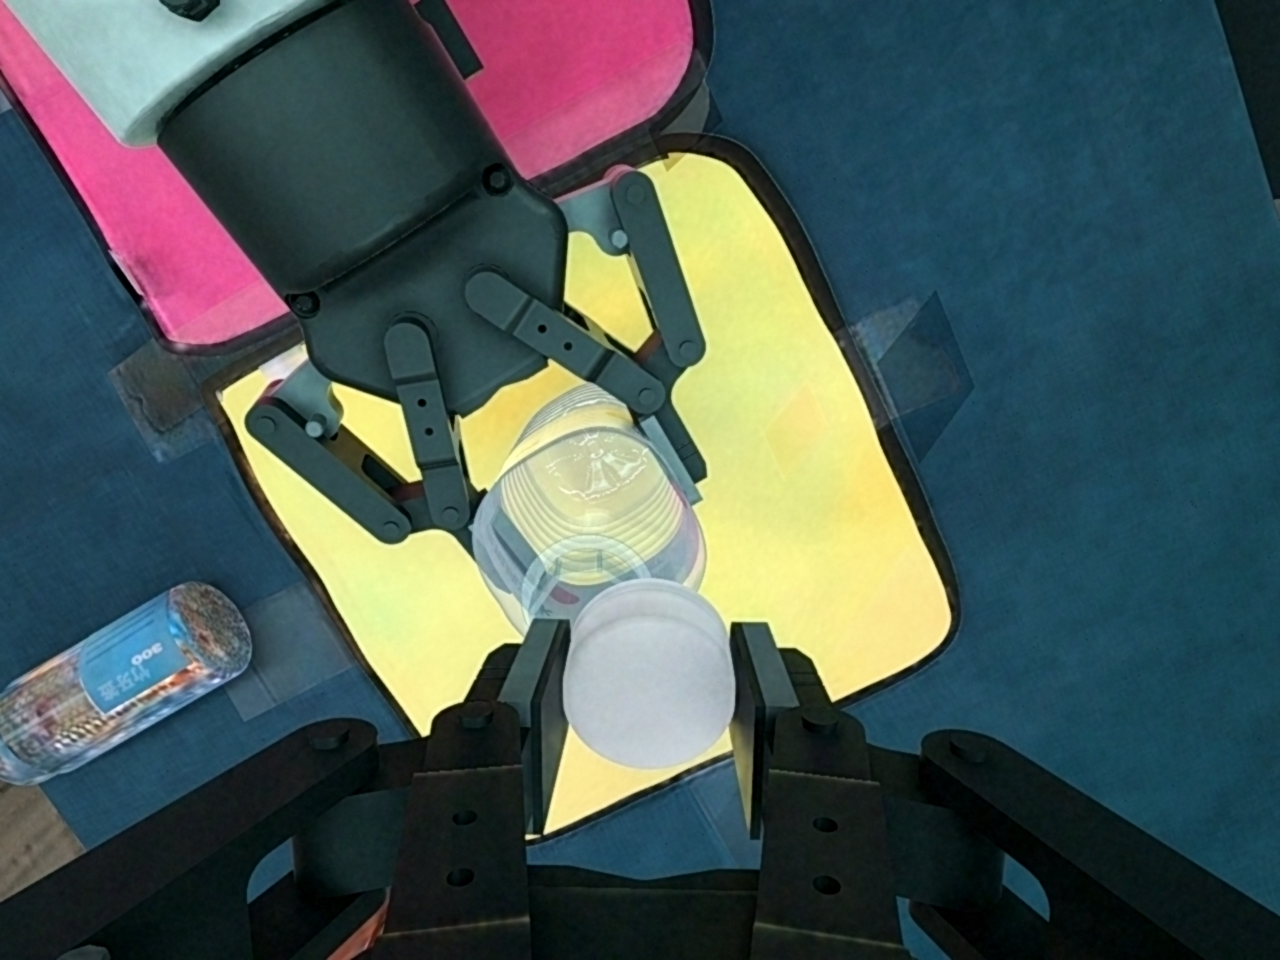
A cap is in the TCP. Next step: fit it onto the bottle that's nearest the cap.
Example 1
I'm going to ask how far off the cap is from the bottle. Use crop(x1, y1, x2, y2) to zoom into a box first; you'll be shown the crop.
crop(480, 460, 830, 810)
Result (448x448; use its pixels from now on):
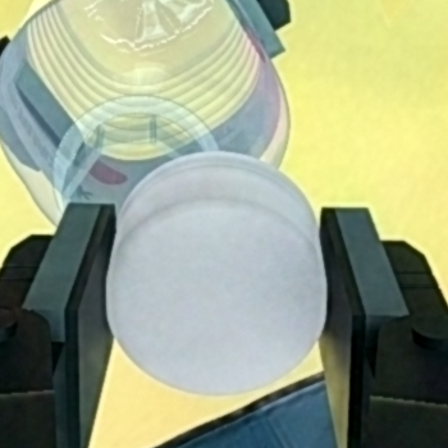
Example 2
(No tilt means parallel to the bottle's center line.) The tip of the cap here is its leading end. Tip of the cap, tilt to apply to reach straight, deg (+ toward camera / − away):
-5.7°
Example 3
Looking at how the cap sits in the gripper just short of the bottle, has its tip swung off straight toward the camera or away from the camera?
Its tip has swung 5.7° toward the camera.
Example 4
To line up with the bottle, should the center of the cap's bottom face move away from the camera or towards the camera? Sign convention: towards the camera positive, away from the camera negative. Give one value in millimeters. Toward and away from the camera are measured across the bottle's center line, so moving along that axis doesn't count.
0
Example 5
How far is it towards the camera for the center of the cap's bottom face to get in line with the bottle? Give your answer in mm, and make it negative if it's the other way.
0
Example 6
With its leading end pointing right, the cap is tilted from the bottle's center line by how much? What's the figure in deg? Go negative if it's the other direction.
3.8
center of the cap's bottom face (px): (217, 244)
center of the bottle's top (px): (138, 210)
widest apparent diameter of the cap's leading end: 205 px
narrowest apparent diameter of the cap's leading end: 181 px
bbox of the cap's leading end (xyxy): [115, 151, 319, 332]
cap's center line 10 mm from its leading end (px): (216, 279)
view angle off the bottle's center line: 22.2 deg
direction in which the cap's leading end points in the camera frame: [0.02, -0.31, 0.95]
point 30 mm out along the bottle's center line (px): (134, 291)
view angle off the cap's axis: 29.8 deg
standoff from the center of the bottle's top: 16 mm
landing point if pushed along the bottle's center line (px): (212, 205)
